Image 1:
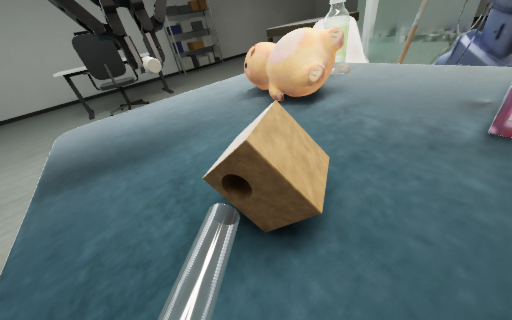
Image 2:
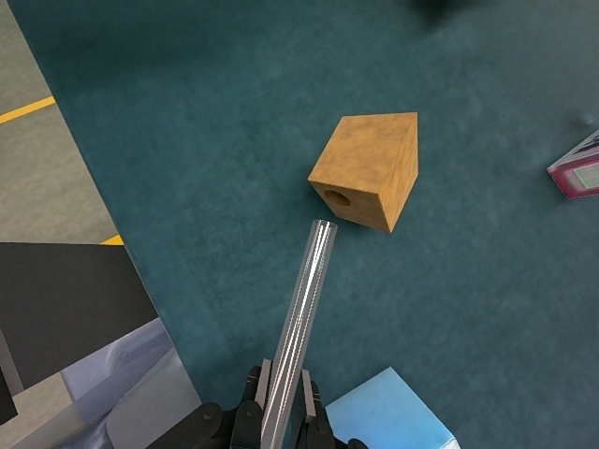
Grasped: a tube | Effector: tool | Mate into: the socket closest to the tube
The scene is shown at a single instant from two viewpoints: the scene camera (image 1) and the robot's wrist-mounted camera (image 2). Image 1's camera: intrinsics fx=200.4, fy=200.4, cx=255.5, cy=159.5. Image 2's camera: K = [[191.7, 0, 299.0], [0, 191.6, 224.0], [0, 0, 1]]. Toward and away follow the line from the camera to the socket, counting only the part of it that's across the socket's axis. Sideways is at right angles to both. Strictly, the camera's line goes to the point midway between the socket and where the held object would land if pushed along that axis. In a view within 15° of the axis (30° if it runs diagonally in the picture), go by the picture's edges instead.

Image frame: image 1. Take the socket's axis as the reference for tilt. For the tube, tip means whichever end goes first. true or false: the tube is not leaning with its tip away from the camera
false
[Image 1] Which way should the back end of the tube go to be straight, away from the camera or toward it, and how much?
Away from the camera, 9 degrees.
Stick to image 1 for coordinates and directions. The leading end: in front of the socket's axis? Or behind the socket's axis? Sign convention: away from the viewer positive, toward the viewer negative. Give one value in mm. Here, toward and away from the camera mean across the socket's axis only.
+1.3
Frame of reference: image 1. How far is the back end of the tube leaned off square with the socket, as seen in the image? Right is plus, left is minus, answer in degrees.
8°
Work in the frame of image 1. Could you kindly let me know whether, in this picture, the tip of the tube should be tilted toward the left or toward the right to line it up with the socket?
The tip should be tilted toward the right.
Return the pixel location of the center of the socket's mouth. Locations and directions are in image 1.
(236, 187)
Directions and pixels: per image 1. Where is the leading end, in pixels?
(224, 214)
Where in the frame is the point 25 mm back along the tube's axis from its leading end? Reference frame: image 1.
(210, 252)
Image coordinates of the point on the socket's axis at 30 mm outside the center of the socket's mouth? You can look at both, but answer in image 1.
(215, 222)
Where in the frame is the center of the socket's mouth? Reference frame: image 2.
(337, 198)
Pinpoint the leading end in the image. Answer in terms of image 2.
(325, 223)
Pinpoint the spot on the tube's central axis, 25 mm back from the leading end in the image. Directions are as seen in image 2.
(317, 254)
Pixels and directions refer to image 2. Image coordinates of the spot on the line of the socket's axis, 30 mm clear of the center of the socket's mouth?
(319, 231)
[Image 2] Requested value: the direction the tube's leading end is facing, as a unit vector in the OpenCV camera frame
[0.28, -0.94, 0.18]
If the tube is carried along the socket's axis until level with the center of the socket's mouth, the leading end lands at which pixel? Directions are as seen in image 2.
(337, 199)
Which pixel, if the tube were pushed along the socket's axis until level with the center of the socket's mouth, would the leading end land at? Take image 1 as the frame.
(238, 190)
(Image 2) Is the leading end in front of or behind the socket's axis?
behind
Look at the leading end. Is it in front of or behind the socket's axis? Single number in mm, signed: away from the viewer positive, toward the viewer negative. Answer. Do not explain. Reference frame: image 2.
+2.5
